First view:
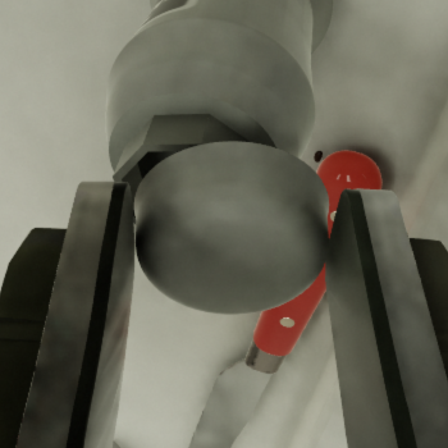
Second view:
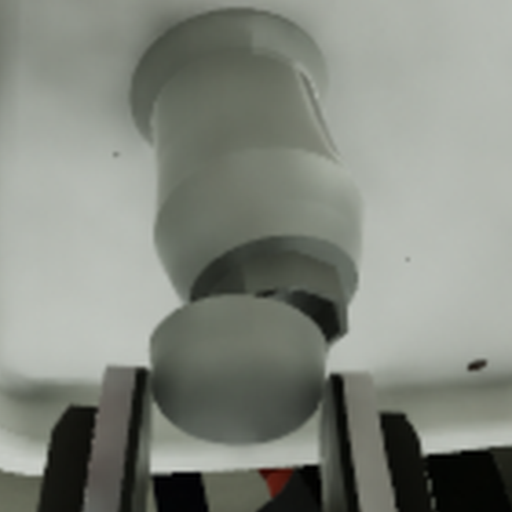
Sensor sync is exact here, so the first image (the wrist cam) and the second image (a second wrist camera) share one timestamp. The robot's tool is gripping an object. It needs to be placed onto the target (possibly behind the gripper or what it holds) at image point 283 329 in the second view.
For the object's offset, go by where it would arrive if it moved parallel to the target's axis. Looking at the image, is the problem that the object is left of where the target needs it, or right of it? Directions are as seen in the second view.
It's left of it.
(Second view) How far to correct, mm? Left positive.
-8 mm
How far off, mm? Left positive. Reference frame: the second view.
8 mm
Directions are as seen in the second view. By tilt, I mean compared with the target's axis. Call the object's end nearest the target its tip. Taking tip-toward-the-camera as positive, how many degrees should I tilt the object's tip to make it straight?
6 degrees
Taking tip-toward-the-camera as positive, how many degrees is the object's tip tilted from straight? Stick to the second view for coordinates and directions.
-6 degrees
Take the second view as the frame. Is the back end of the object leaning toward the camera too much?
Yes
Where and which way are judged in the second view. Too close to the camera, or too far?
Too far.
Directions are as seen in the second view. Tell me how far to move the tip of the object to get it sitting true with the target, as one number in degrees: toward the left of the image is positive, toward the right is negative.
8°
